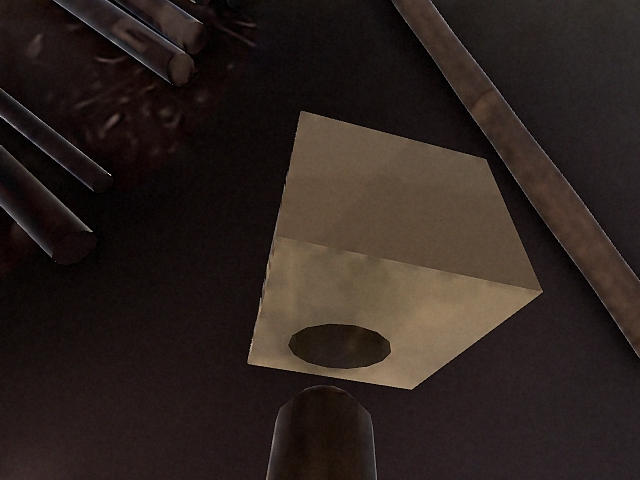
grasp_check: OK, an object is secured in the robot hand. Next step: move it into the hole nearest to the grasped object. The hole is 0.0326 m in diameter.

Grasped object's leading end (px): (324, 407)
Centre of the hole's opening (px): (339, 348)
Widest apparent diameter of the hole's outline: 103 px
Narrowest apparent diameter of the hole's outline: 44 px
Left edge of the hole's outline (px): (288, 345)
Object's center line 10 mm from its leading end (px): (323, 437)
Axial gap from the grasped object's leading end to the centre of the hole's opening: 14 mm
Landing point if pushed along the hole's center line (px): (327, 362)

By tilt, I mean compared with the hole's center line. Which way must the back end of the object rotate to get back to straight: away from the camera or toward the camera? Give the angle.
Away from the camera, 21°

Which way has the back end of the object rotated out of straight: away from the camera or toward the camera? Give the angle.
Toward the camera, 21°

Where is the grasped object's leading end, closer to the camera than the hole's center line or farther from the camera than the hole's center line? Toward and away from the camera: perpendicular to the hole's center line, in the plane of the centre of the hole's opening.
Farther

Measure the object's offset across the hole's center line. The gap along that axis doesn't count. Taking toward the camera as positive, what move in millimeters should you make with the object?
11 mm
